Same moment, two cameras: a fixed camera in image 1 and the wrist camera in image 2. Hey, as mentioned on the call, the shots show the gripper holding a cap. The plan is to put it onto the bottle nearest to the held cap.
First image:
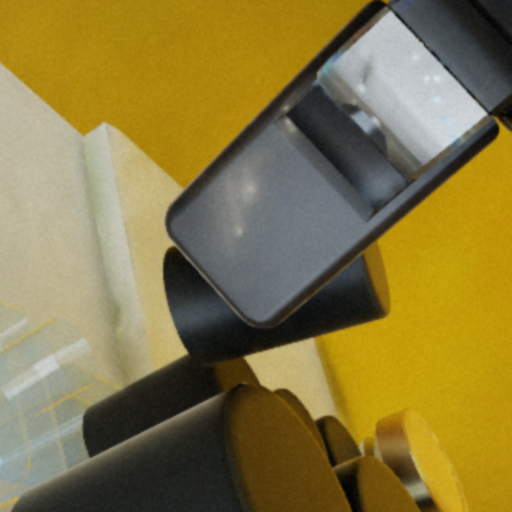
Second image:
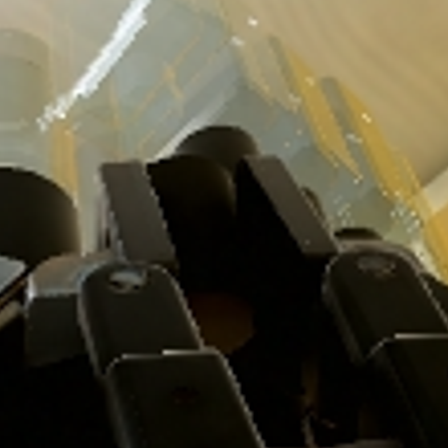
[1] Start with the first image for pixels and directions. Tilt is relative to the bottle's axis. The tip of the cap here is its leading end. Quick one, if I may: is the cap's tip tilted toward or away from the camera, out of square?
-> Toward

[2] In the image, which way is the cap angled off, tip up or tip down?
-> Tip up

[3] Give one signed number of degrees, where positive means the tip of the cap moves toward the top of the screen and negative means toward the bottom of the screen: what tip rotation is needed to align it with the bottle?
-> -12

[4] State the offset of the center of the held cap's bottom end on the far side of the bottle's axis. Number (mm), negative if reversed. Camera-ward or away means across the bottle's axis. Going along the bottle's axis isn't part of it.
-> +2.9

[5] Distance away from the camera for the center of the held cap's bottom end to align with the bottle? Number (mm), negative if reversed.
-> -2.9

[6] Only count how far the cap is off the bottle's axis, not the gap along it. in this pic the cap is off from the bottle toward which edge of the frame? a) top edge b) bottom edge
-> b

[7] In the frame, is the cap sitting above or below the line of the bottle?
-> Below
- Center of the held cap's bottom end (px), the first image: (190, 306)
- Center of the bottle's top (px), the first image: (72, 351)
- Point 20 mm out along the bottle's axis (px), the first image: (173, 293)
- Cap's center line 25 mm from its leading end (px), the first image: (354, 255)
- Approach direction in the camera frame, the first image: [-0.75, 0.41, 0.51]
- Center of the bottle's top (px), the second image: (148, 113)
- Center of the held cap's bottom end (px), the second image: (176, 194)
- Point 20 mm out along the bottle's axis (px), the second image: (161, 178)
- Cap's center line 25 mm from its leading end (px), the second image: (197, 315)
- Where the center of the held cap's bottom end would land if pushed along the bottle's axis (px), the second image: (162, 127)
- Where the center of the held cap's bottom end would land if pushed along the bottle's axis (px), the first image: (89, 363)
